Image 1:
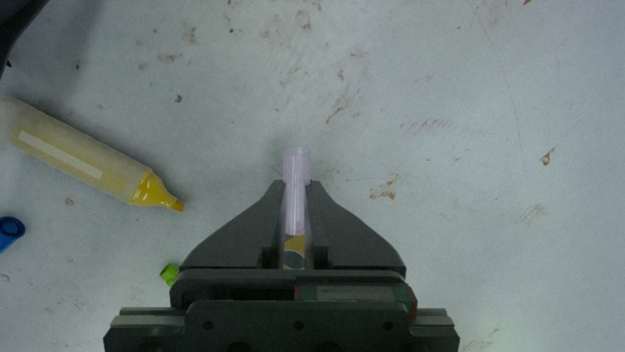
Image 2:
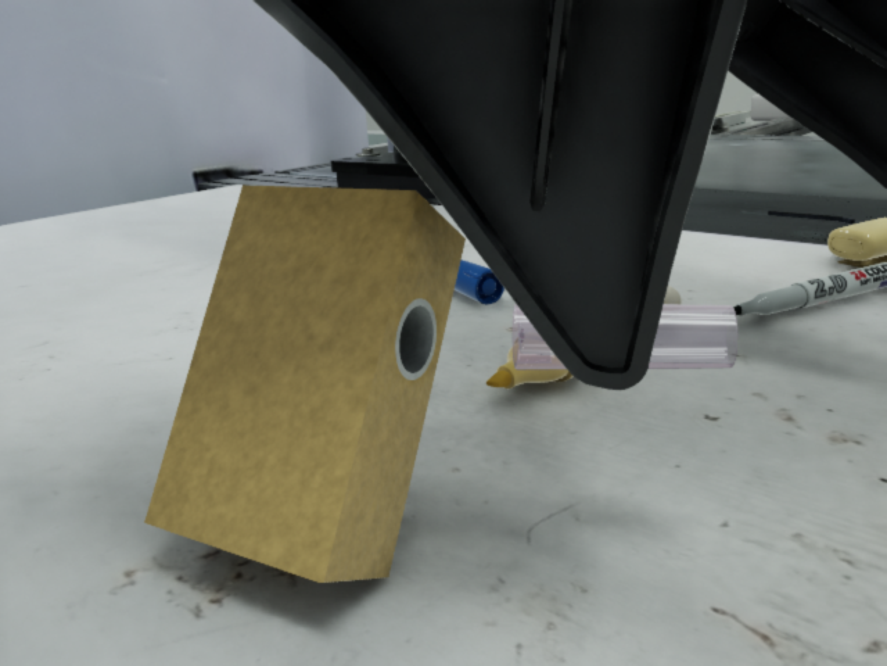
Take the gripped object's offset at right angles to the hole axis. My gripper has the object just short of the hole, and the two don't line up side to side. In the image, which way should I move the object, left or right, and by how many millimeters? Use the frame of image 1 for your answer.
Right, 4.2 mm
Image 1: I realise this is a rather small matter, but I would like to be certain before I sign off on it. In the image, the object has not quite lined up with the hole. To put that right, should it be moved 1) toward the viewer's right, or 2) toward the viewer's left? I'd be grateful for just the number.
1
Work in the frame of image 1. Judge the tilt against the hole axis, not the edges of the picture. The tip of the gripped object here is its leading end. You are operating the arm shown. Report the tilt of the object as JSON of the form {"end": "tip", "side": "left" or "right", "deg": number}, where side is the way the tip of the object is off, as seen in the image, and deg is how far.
{"end": "tip", "side": "right", "deg": 17}
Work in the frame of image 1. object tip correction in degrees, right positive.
-17
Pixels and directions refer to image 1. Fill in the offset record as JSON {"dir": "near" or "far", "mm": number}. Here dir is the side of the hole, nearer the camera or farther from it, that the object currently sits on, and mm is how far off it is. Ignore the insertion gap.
{"dir": "near", "mm": 2.6}
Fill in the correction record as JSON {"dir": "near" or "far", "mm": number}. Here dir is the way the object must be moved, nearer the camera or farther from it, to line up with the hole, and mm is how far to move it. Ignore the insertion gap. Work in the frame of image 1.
{"dir": "far", "mm": 2.6}
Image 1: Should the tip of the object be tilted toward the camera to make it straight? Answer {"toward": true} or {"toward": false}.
{"toward": true}
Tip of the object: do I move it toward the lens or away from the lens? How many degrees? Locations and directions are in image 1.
Toward the lens, 5°
